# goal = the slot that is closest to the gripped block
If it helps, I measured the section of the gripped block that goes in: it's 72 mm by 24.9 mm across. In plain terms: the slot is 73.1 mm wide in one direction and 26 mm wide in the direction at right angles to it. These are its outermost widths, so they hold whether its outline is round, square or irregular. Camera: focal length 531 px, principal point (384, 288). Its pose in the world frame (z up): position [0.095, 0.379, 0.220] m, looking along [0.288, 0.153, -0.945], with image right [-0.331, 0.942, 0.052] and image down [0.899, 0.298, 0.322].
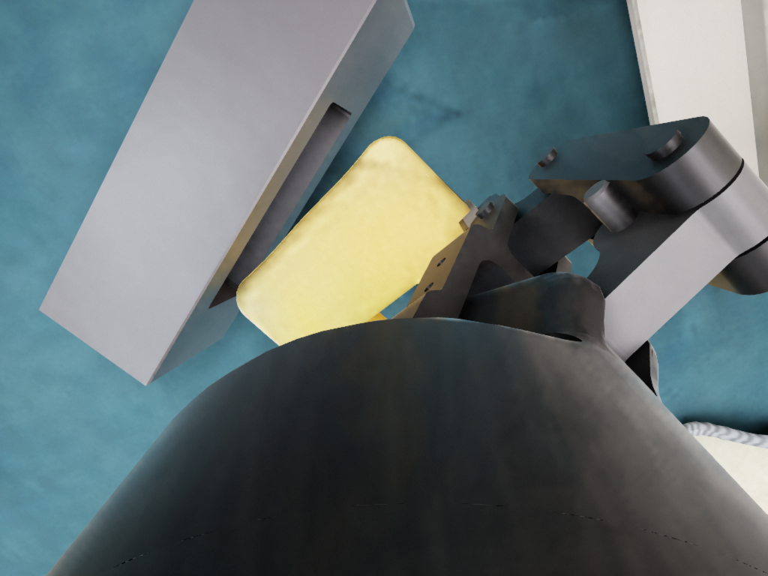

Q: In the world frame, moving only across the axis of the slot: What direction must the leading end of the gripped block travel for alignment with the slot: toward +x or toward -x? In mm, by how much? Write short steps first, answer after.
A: Move toward the bottom of the picture ≈ 4.3 mm, along [0.93, -0.29, 0.21]
Move further from the camera ≈ 0.2 mm, along [0.27, 0.18, -0.95]
x: 4.3 × 0.93 + 0.2 × 0.27 = 4.1 mm
Answer: 4.1 mm +x
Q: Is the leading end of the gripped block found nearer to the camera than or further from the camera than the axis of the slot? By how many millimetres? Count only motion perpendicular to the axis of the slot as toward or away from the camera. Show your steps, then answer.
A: Leading end at (307, 211), slot at (281, 209)
Gap along the axis ≈ 7.3 mm
Pushed straight in, it lands at (288, 198)
Its miss has a component of 0.2 px nearer to the camera
Scale that way ≈ 0.83 px/mm
Offset = 0.2 / 0.83 = 0.2 mm
Answer: 0.2 mm nearer
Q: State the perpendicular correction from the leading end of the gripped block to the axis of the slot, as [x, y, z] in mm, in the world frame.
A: [4.1, -1.2, 0.7]
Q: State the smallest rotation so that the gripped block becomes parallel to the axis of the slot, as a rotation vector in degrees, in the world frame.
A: [8, -5, 10]
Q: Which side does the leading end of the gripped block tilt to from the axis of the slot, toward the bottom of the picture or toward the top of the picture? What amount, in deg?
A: 8 degrees up
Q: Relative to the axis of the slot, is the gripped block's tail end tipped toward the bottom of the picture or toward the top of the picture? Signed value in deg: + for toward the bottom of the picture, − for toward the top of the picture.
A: +8
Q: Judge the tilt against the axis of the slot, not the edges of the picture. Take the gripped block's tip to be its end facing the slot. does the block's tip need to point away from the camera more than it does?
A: yes
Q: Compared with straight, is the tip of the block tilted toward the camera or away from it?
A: The tip is tilted 11° toward the camera.
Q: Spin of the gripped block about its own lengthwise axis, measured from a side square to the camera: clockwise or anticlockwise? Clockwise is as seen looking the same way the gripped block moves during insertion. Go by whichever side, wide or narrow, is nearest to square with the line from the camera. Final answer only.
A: anticlockwise
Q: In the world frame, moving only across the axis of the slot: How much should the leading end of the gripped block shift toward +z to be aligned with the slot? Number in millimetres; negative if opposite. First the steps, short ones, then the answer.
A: Move toward the bottom of the picture ≈ 4.3 mm, along [0.93, -0.29, 0.21]
Move further from the camera ≈ 0.2 mm, along [0.27, 0.18, -0.95]
z: 4.3 × 0.21 + 0.2 × -0.95 = 0.7 mm
Answer: +0.7
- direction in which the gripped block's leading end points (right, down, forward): [-0.72, -0.67, -0.17]
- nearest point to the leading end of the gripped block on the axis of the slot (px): (300, 222)
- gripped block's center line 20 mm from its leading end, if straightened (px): (359, 247)
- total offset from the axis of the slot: 4.3 mm
